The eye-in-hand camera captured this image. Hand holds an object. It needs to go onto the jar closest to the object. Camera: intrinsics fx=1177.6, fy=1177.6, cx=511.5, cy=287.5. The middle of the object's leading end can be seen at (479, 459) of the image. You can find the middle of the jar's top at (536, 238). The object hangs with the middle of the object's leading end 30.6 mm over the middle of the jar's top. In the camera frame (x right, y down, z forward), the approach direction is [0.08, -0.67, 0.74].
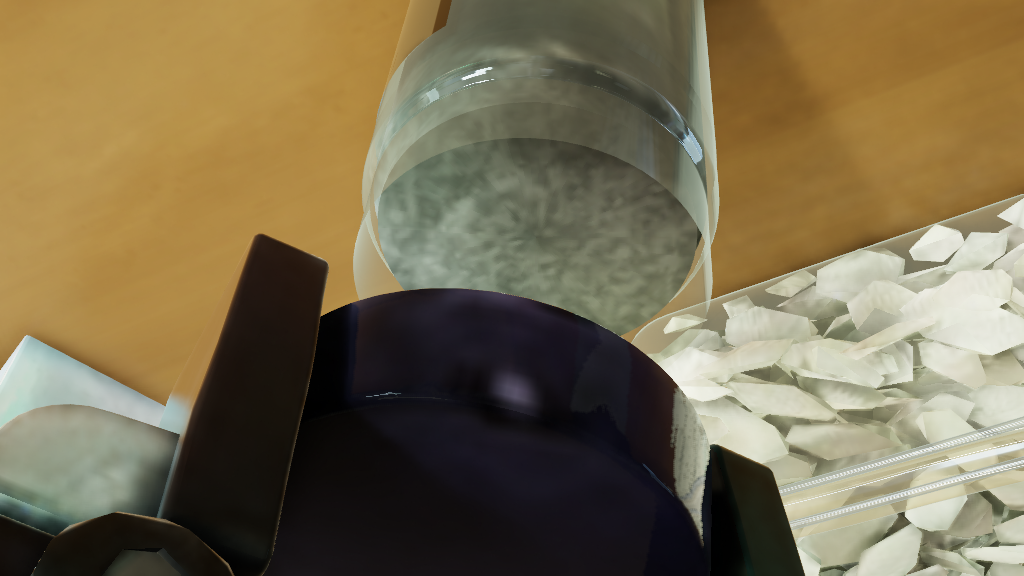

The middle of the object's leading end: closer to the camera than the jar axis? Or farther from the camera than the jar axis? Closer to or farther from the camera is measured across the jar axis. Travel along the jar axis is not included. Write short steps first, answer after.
Leading end at (479, 459), jar at (536, 238)
Gap along the axis ≈ 30.6 mm
Pushed straight on, it lands at (505, 254)
Its miss has a component of 20.2 px farther from the camera
Scale that way ≈ 6.63 px/mm
Offset = 20.2 / 6.63 = 3.0 mm
Answer: Farther
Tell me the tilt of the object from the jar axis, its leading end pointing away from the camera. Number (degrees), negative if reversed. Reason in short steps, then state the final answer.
If it were straight, the object would be seen about 51° from end-on
It's seen about 50° from end-on
Its rear end leans 51 - 50 = 1° closer to the camera, so its leading end points farther from the camera
Answer: +1
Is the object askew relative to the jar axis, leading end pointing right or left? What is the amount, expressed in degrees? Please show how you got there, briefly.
Leading end at (479, 459)
10 mm back along its center line: (462, 543)
If it were straight, that would be at (468, 544)
The difference has a component of 6.0 px left
At about 11.03 px/mm, that's 6.0 / 11.03 = 0.5 mm
Its rear end leans asin(0.5 / 10) = 3° that way, so its leading end points right
Answer: Right, 3 degrees
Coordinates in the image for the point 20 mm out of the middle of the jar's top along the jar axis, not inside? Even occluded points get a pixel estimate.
(523, 362)
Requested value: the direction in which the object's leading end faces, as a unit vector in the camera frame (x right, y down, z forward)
[0.13, -0.66, 0.74]
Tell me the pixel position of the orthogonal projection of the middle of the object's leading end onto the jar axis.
(515, 442)
